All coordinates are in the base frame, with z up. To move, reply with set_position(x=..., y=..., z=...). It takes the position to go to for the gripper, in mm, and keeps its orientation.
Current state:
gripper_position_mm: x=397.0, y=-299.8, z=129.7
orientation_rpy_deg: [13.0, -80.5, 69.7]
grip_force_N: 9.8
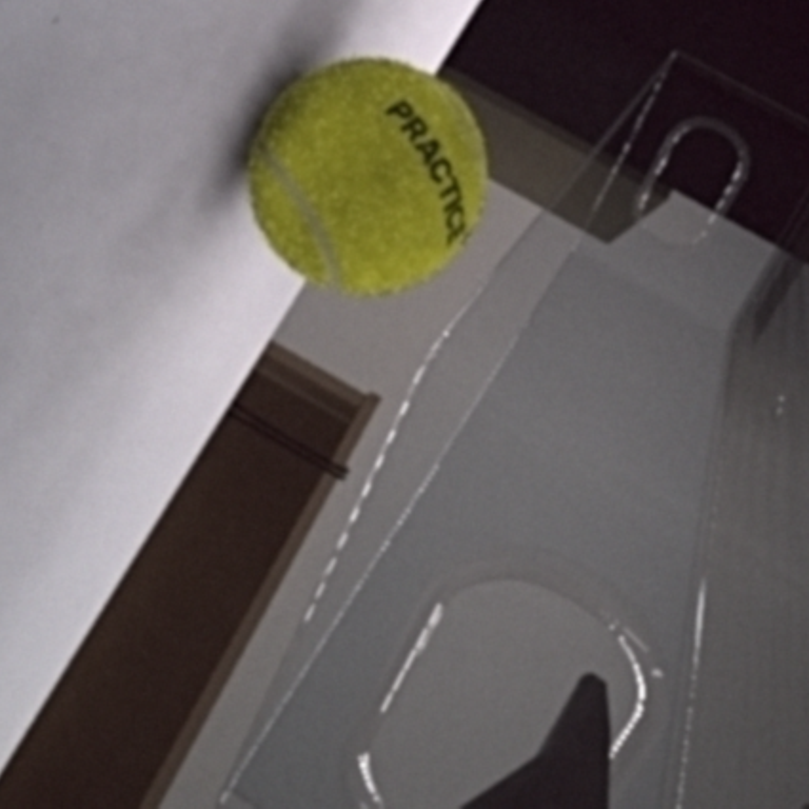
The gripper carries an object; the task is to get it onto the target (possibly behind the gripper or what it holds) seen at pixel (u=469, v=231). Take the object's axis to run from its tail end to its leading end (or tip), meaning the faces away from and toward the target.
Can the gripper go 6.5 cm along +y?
set_position(x=397.0, y=-234.8, z=129.7)
